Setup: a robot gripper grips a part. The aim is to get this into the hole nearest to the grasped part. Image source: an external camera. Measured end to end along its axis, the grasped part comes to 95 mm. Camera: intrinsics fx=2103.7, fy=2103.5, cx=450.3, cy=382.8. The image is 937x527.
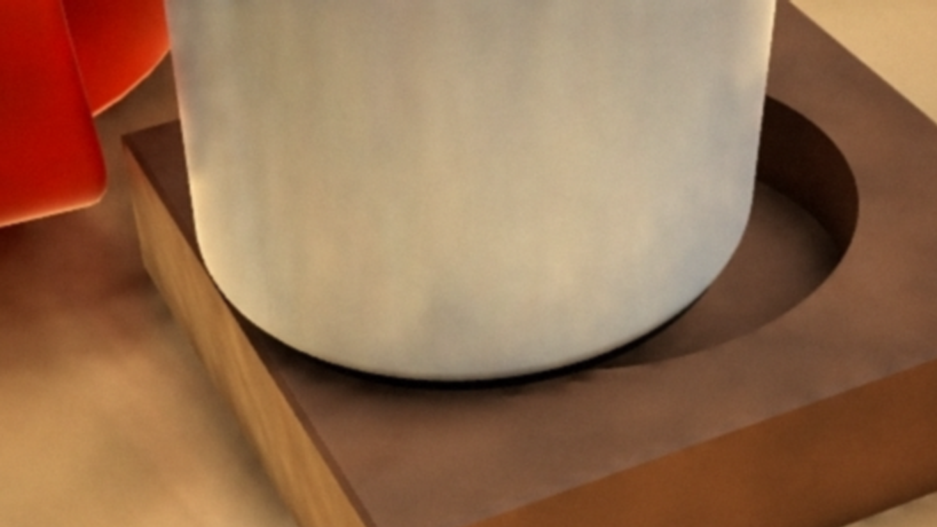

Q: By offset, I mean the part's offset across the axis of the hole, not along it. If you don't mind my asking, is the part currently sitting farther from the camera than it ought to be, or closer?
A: closer

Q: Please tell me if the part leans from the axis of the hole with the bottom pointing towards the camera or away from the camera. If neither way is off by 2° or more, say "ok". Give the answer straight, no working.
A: Away

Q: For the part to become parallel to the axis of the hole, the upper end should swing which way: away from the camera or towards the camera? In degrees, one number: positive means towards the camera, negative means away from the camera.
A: -4
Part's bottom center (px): (474, 216)
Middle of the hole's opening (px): (584, 202)
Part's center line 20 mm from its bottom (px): (470, 86)
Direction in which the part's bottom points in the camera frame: [0.03, 0.72, 0.69]
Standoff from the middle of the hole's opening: 2.7 mm
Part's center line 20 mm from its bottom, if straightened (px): (467, 80)
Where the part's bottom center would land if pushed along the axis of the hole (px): (475, 233)
